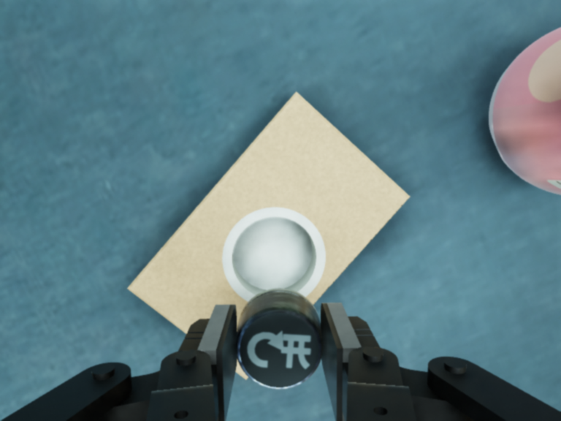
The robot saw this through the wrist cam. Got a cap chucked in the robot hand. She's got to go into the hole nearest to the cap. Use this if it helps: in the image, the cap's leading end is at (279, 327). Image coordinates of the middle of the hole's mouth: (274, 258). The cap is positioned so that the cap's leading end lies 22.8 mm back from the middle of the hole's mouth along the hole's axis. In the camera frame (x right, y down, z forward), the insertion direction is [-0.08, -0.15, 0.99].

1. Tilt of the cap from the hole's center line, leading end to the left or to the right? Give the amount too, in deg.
right, 4.5 degrees
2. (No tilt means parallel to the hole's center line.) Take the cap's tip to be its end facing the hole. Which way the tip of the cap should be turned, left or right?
It should be turned to the left.
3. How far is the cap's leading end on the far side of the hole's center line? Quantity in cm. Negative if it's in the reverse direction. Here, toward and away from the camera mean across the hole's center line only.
2.01
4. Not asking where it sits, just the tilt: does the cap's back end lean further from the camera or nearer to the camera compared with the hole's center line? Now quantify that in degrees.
nearer, 1.0 degrees
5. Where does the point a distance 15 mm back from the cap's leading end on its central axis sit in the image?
(279, 345)
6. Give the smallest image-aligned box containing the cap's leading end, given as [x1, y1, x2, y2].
[238, 287, 320, 365]
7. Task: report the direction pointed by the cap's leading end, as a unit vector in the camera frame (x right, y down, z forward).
[0.00, -0.15, 0.99]
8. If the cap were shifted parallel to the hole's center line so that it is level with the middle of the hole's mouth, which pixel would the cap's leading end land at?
(275, 305)
